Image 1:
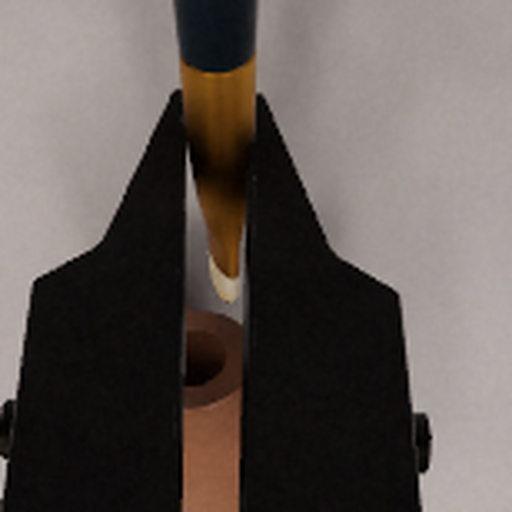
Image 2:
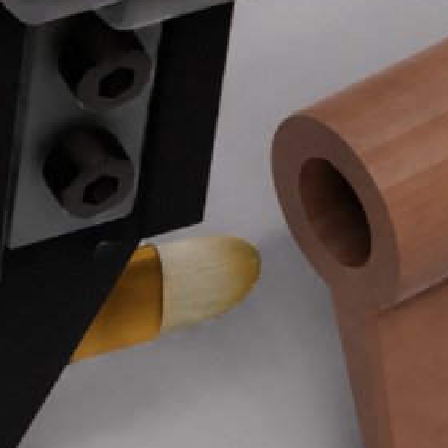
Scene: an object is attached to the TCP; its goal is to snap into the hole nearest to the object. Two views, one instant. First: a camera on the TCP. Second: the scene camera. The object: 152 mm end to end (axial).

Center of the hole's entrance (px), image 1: [192, 358]
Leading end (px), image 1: [224, 295]
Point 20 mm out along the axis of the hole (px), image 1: [162, 251]
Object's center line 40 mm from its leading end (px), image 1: [218, 76]
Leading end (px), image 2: [263, 262]
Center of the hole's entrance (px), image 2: [335, 212]
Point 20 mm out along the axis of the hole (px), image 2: [107, 327]
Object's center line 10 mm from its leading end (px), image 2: [143, 294]
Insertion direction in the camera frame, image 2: [0.77, -0.39, 0.50]
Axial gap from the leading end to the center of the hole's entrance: 2.5 mm
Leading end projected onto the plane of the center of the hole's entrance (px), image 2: [290, 248]
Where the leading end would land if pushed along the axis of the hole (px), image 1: [227, 307]
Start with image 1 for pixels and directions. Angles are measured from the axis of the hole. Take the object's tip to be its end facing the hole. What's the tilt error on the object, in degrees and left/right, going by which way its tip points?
6° left
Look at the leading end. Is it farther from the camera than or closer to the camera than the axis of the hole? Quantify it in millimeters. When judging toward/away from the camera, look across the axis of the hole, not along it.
Farther, 6.7 mm
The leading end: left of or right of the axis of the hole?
Right
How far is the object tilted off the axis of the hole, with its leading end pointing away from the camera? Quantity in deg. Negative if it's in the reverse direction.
9
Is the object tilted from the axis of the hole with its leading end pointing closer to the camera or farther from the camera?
Farther
